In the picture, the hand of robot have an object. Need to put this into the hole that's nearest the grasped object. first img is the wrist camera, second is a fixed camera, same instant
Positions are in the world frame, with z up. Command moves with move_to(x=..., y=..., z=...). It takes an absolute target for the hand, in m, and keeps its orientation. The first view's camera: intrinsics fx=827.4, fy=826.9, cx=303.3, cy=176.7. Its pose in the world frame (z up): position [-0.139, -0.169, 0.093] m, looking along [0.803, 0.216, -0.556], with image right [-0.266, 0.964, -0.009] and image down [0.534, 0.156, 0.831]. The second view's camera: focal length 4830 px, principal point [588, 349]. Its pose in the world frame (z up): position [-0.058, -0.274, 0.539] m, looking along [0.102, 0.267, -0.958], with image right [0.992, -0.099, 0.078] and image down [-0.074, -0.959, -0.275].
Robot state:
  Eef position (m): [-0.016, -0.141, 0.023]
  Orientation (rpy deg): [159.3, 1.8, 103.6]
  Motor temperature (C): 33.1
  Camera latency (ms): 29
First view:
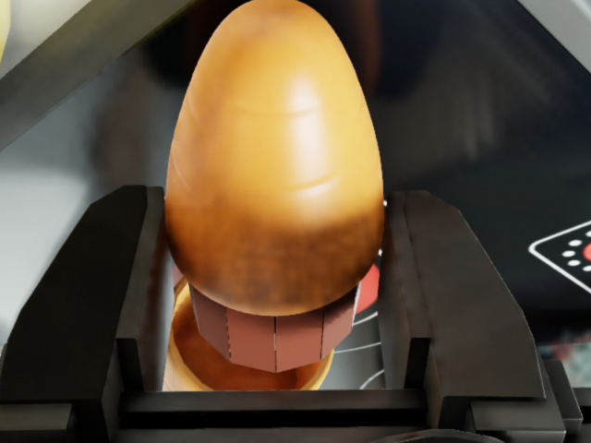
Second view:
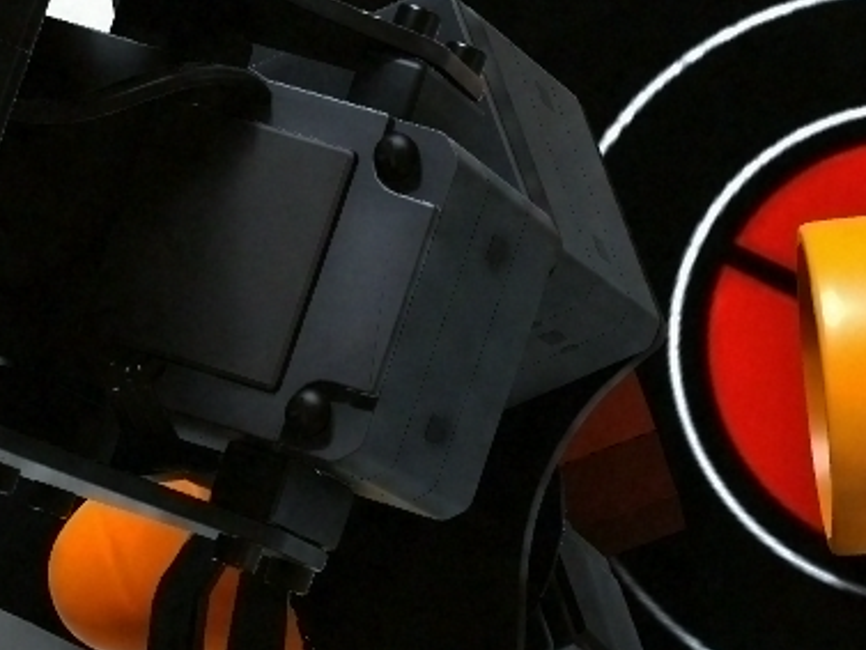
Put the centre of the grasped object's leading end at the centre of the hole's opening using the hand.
move_to(x=0.004, y=-0.141, z=0.021)
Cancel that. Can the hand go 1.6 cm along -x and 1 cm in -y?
move_to(x=-0.032, y=-0.151, z=0.023)
